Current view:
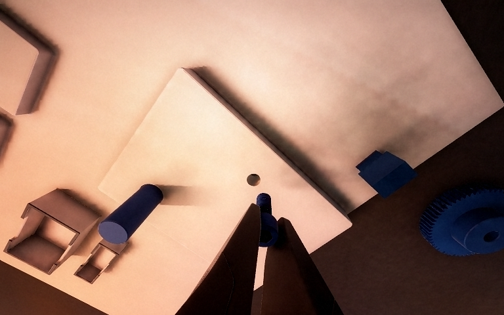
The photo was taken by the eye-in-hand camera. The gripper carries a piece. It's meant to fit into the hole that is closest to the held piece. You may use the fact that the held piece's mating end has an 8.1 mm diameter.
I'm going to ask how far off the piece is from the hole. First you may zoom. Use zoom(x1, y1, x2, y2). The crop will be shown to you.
zoom(190, 140, 300, 250)
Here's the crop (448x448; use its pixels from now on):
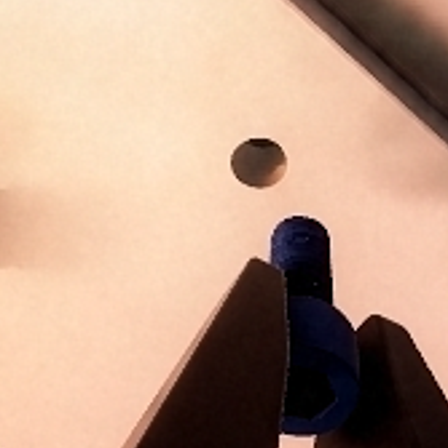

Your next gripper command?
Shift the piece 6 mm left and 2 mm to the near side. Then push it straight in.
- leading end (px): (300, 238)
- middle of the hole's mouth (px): (259, 163)
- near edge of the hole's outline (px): (260, 138)
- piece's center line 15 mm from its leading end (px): (300, 309)
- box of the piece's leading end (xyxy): [270, 213, 329, 262]
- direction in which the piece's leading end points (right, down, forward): [0.06, -0.36, 0.93]
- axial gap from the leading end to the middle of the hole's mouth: 18 mm
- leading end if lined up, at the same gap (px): (254, 225)
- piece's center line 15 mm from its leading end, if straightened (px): (301, 310)
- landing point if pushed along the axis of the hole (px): (299, 175)
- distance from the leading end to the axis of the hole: 7 mm
